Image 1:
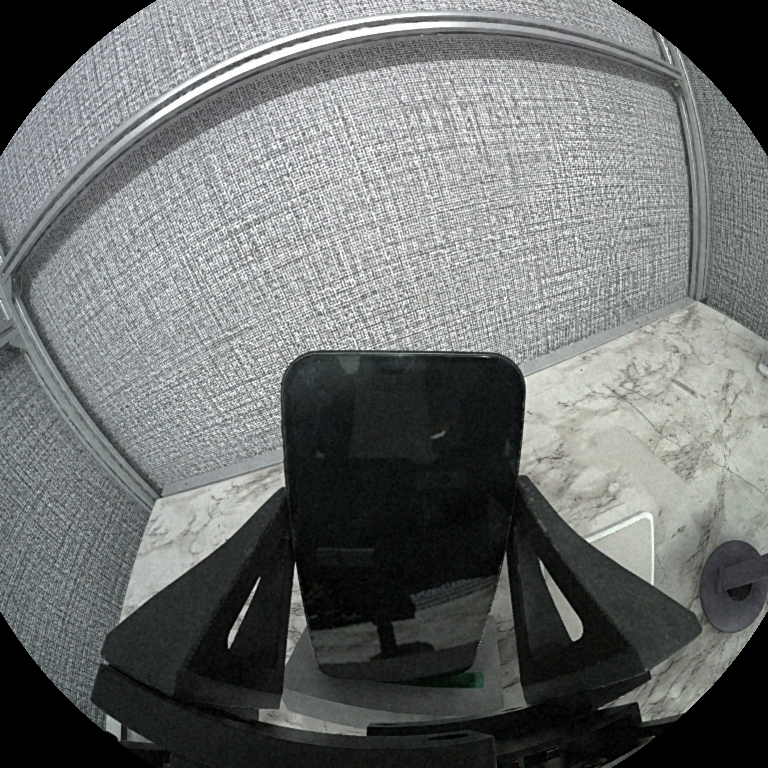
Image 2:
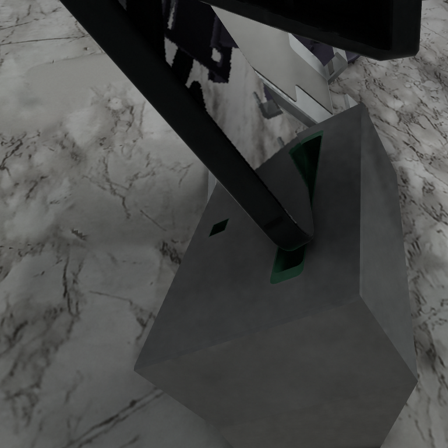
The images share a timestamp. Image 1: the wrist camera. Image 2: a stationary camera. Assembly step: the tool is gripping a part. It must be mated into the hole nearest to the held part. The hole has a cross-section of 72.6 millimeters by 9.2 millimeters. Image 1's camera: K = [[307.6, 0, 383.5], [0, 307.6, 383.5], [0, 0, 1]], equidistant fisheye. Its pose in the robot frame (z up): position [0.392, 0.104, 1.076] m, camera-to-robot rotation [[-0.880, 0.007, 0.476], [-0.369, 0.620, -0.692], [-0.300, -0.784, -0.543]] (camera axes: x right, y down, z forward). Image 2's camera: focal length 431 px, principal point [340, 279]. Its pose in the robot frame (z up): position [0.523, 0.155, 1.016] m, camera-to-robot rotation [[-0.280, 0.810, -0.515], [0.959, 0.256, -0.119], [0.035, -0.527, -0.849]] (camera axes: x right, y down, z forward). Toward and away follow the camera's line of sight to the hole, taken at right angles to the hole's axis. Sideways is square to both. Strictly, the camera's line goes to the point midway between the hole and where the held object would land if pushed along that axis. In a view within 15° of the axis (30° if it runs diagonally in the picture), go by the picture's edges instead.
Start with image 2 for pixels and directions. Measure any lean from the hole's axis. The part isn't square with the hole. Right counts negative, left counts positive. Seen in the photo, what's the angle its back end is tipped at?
3°
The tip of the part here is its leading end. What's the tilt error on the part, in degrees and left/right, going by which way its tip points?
3° right
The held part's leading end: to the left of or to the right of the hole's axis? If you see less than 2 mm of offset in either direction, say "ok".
ok
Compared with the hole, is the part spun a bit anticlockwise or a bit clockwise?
anticlockwise
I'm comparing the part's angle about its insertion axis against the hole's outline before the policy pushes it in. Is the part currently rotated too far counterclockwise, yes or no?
Yes.
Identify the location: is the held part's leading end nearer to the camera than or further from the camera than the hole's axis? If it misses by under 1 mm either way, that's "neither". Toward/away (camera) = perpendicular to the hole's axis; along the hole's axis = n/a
nearer
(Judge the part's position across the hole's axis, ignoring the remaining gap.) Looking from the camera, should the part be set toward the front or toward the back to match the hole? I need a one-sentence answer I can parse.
It should be set toward the back.
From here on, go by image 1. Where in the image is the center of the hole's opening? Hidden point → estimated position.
[399, 676]
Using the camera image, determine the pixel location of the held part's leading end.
[395, 675]
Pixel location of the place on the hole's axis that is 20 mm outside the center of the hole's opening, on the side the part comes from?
[401, 658]
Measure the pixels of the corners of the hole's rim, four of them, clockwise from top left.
[327, 657], [475, 672], [475, 687], [322, 670]
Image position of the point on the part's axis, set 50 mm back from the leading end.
[398, 613]
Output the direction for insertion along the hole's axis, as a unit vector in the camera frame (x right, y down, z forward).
[-0.01, 0.99, 0.14]
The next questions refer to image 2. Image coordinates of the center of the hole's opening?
[301, 192]
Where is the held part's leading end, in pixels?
[300, 193]
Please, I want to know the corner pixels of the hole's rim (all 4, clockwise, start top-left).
[301, 144], [321, 134], [302, 263], [272, 274]
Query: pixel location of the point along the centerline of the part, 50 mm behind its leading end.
[186, 44]
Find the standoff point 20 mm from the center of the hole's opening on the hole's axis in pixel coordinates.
[266, 139]
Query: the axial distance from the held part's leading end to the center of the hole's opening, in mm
0.7 mm
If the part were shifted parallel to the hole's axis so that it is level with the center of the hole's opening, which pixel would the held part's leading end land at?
[301, 195]
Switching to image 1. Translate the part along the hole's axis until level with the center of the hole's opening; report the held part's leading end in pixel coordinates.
[395, 676]
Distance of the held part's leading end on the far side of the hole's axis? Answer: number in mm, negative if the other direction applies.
+0.1
